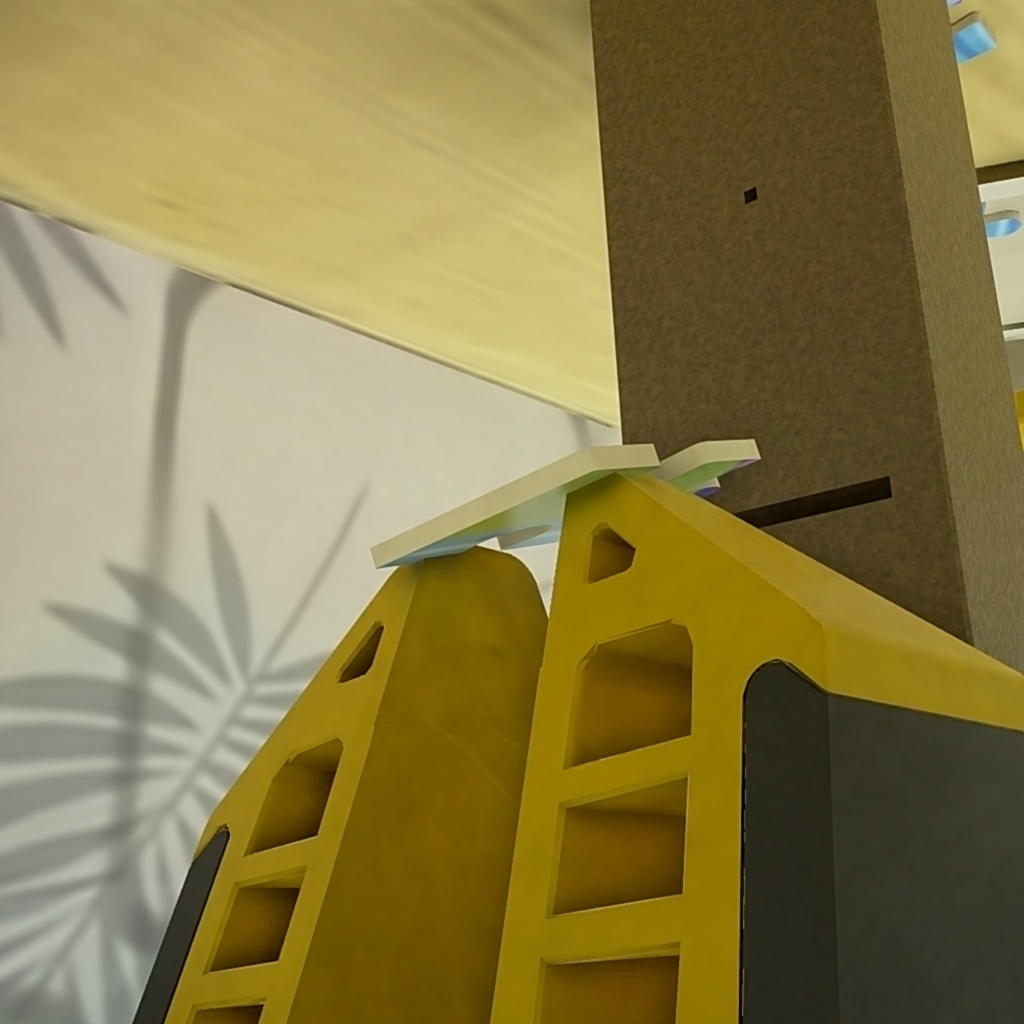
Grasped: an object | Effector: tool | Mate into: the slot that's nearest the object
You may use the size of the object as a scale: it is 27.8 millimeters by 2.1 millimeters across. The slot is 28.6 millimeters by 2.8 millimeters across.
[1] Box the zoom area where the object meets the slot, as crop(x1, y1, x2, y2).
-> crop(300, 180, 920, 800)
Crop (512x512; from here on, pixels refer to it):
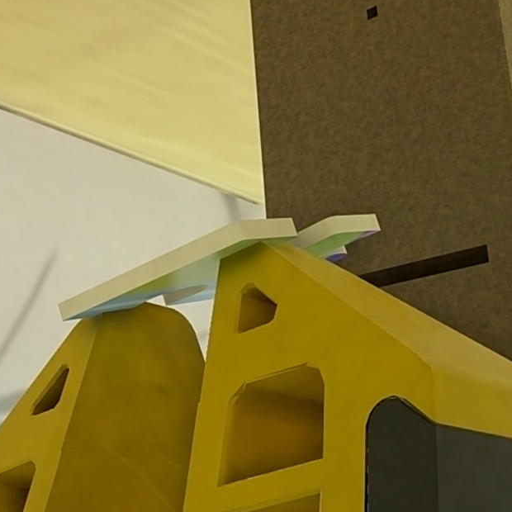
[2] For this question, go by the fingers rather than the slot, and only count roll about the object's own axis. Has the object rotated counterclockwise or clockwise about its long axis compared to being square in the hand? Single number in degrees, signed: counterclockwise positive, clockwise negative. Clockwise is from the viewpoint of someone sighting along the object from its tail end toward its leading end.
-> -1
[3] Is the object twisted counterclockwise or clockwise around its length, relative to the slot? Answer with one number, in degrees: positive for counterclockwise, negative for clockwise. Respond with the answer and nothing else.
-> 7
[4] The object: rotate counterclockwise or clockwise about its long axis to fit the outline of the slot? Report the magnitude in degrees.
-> Clockwise, 7 degrees
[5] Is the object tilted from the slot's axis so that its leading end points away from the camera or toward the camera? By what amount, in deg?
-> Away, 7 degrees
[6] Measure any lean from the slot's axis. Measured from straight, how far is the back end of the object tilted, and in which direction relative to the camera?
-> 7°, toward the camera
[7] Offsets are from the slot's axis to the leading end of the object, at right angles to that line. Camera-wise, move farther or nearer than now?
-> Farther
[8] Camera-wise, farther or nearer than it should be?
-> Nearer
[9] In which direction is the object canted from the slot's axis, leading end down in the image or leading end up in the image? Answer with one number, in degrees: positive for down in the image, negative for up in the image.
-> -12
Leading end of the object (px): (330, 255)
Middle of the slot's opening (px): (401, 273)
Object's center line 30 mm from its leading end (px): (197, 269)
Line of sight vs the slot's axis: 31 degrees
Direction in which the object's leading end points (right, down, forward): [0.63, -0.07, 0.77]
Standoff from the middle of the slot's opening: 22.4 mm
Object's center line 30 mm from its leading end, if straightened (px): (189, 207)
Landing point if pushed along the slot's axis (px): (408, 281)
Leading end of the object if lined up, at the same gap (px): (322, 246)
